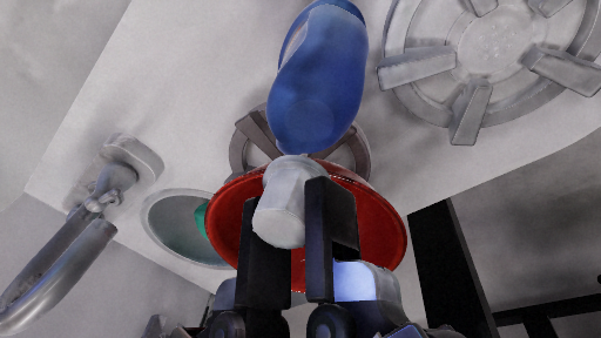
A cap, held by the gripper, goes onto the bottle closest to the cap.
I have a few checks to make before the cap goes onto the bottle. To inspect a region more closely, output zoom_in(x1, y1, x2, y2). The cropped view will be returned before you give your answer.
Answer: zoom_in(190, 40, 400, 250)
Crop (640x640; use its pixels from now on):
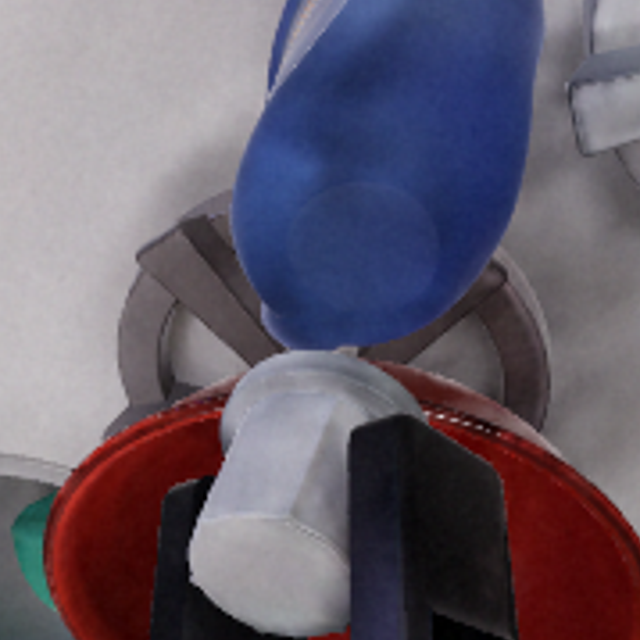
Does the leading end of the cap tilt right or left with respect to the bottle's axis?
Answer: right
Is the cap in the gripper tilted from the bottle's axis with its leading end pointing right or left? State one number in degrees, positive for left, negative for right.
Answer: -8
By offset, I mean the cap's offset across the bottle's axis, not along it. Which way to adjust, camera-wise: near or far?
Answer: Near.
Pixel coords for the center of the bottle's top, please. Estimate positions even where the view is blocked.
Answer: (361, 254)
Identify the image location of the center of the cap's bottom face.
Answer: (330, 434)
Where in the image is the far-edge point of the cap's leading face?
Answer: (317, 505)
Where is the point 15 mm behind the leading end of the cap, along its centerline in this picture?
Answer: (296, 520)
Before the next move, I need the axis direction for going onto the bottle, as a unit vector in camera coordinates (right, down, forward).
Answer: [0.12, -0.65, 0.75]
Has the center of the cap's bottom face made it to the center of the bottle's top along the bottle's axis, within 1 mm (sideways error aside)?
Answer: no
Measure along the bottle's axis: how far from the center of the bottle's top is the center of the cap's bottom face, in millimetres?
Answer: 33 mm
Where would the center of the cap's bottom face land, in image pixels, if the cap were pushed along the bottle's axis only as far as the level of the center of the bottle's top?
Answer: (358, 283)
